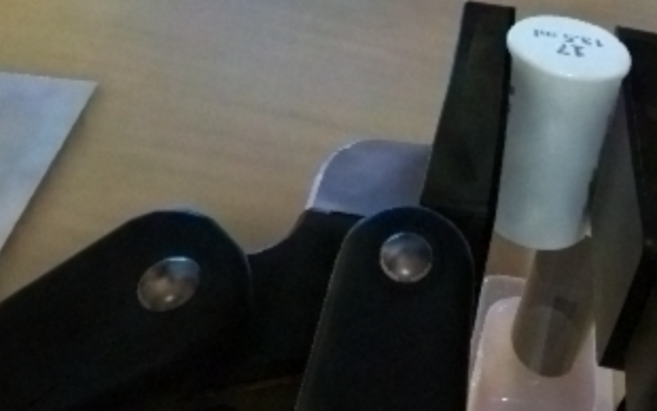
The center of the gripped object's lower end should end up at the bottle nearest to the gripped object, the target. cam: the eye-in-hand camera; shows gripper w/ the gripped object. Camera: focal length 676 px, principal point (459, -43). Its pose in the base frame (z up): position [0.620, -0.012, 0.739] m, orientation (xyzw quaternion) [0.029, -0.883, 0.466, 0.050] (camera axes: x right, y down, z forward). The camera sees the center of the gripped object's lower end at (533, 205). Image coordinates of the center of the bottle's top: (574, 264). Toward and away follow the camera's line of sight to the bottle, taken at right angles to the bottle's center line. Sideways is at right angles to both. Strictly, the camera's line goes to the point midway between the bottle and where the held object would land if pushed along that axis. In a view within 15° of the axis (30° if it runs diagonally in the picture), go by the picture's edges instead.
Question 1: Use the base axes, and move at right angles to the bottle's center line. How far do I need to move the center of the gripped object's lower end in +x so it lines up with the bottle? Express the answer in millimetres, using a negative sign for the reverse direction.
-10.3
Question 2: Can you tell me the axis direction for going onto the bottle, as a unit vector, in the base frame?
[0.00, 0.00, -1.00]
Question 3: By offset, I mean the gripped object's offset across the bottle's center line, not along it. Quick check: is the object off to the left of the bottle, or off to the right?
It's off to the left.
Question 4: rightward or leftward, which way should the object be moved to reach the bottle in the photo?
rightward
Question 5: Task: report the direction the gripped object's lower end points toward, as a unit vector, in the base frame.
[0.02, 0.22, -0.98]
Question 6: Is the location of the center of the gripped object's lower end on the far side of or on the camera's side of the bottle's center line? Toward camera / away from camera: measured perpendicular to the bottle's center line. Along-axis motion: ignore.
camera's side
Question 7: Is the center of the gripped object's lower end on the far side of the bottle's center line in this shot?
no
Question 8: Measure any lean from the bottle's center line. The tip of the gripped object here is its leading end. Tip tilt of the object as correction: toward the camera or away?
As correction, the tip should be tilted 12° away from the camera.
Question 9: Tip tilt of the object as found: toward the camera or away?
As found, the tip is tilted 12° toward the camera.
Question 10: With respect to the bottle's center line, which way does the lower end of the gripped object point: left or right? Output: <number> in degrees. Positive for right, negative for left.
4
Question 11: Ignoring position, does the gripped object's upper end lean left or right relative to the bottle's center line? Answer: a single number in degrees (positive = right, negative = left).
-4
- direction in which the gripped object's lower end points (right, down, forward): [-0.14, 0.92, 0.36]
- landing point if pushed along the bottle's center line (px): (513, 274)
